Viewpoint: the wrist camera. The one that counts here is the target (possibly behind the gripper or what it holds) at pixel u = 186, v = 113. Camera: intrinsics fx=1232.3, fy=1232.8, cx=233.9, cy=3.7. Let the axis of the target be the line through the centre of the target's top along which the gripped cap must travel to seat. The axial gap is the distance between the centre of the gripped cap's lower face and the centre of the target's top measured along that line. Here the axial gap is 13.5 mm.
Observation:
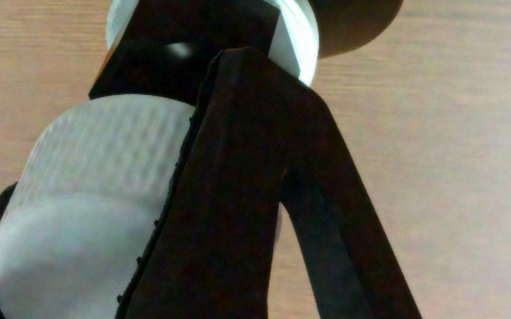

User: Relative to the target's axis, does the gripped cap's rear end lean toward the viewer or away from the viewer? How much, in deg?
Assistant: 1° toward
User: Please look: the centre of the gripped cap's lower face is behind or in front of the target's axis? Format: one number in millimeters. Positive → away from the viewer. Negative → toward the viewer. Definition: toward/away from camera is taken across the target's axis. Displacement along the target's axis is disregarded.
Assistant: 2.8
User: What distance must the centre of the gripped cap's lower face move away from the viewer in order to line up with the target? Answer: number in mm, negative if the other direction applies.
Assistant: -2.8
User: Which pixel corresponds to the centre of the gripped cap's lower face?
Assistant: [153, 199]
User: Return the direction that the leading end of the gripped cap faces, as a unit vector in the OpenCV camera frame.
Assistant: [0.17, -0.52, 0.84]
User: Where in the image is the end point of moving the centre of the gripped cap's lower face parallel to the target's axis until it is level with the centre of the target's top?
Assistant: [179, 128]
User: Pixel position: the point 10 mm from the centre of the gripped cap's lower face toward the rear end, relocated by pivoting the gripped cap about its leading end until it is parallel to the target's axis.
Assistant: [132, 259]
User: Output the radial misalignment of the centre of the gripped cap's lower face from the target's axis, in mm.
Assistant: 2.8
